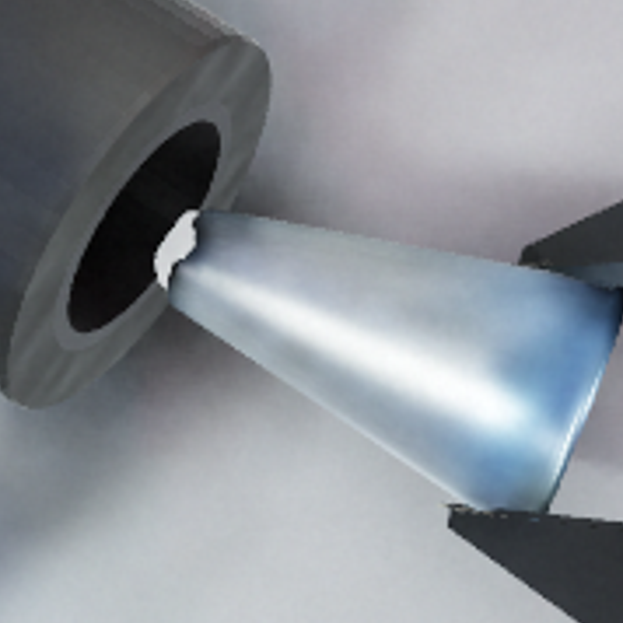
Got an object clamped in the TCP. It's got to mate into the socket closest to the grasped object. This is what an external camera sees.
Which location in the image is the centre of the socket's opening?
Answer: (146, 227)

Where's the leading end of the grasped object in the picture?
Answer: (163, 244)

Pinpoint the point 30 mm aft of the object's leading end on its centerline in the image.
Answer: (573, 413)

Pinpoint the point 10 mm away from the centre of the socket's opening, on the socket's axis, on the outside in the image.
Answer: (262, 304)

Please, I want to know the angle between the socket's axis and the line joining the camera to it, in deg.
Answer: 71°

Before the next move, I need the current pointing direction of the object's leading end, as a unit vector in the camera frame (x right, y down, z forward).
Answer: [-0.92, -0.36, 0.17]

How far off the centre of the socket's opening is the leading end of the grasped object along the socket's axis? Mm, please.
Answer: 2 mm

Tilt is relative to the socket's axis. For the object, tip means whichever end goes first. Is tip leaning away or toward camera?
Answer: toward

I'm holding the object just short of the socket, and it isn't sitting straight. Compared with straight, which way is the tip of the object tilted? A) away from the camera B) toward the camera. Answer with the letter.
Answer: B

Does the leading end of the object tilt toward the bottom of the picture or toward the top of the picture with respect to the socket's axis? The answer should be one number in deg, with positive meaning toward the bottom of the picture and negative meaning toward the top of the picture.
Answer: 11

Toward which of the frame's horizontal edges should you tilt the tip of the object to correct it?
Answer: Toward the top edge
